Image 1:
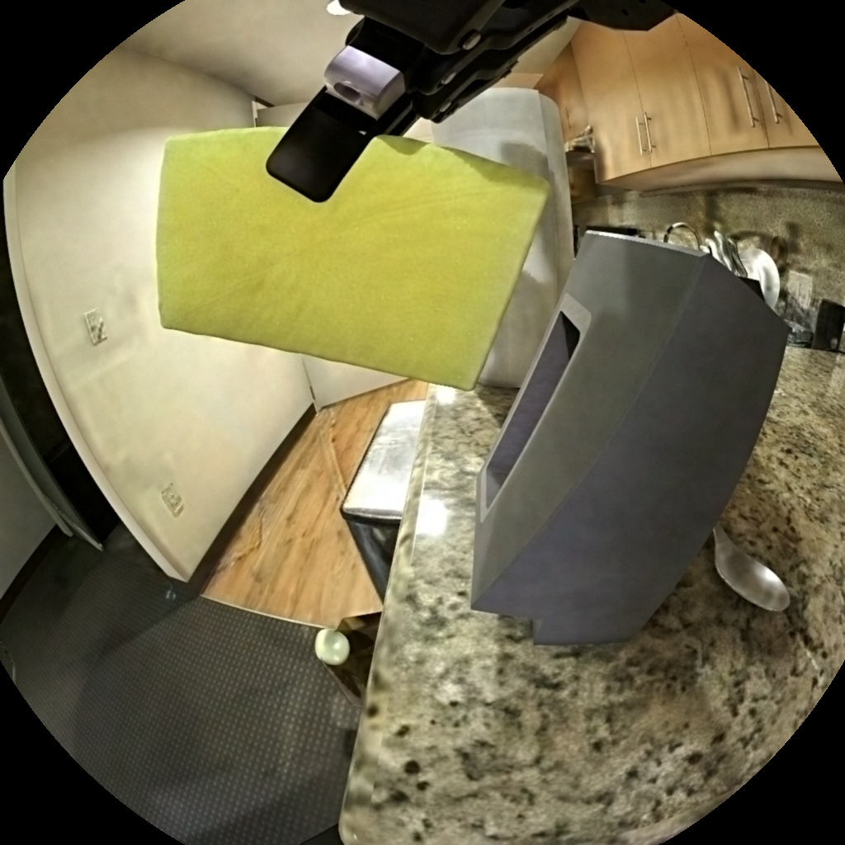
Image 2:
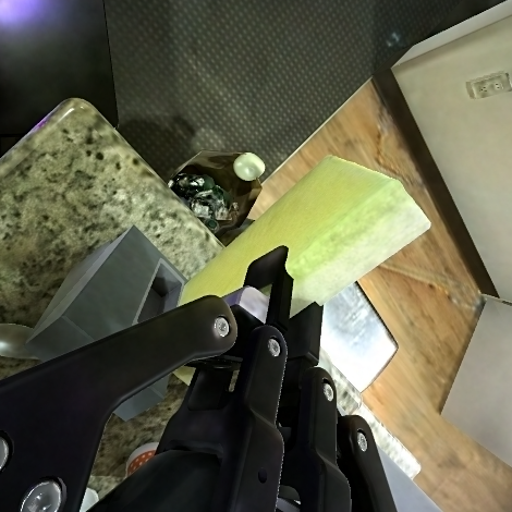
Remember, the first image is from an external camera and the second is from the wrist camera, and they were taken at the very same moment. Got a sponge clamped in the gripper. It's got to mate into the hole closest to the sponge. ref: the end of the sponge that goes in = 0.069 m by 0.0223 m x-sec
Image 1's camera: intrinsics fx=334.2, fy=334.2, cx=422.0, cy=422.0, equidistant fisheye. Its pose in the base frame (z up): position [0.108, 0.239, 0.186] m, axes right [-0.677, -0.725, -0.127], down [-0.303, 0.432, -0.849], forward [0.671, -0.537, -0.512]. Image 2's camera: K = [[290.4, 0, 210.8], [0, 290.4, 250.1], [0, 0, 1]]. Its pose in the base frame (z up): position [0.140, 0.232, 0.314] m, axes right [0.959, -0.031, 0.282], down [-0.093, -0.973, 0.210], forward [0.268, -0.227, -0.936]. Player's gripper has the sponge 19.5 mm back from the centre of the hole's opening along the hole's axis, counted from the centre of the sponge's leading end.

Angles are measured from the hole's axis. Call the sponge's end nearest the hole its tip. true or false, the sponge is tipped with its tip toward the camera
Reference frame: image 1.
false
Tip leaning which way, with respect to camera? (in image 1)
Away from the camera.
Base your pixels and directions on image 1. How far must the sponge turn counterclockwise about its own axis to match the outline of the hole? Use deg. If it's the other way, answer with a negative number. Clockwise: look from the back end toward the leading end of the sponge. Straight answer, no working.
2
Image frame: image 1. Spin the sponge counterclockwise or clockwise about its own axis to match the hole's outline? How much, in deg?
Counterclockwise, 2 degrees
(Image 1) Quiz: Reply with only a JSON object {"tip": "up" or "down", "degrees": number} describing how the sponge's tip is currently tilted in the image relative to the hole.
{"tip": "up", "degrees": 2}
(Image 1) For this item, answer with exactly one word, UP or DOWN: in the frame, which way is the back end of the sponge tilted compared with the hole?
DOWN
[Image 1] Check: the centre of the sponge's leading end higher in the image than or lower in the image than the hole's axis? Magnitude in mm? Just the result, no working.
Higher, 38 mm
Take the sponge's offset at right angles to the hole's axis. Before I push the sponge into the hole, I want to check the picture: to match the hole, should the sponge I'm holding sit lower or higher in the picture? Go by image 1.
lower
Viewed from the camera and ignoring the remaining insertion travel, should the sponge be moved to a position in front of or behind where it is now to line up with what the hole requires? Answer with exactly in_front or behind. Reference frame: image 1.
behind
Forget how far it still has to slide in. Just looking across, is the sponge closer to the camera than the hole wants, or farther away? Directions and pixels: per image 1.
closer
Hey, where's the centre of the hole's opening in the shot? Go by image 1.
(524, 417)
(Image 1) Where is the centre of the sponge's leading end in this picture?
(507, 287)
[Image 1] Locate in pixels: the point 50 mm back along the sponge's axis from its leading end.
(346, 246)
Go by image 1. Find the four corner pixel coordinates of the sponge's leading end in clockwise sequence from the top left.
(533, 187), (556, 184), (476, 394), (470, 363)
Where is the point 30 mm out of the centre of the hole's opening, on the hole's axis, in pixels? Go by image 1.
(439, 390)
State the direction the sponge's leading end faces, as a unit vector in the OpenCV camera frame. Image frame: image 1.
[0.97, 0.21, 0.13]
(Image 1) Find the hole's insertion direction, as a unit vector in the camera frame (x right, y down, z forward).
[0.96, 0.29, 0.03]
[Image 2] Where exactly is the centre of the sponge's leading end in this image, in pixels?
(188, 331)
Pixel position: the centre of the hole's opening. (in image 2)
(163, 299)
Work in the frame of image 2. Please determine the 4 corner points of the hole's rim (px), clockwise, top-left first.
(161, 262), (182, 283), (166, 349), (136, 322)
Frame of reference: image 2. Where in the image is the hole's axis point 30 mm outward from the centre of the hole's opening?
(197, 275)
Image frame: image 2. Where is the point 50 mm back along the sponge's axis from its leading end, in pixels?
(255, 275)
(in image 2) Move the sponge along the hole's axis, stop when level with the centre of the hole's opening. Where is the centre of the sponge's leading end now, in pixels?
(162, 347)
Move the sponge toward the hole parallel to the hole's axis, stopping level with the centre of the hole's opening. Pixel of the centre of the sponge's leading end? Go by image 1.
(564, 309)
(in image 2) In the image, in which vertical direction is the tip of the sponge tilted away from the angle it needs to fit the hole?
Down
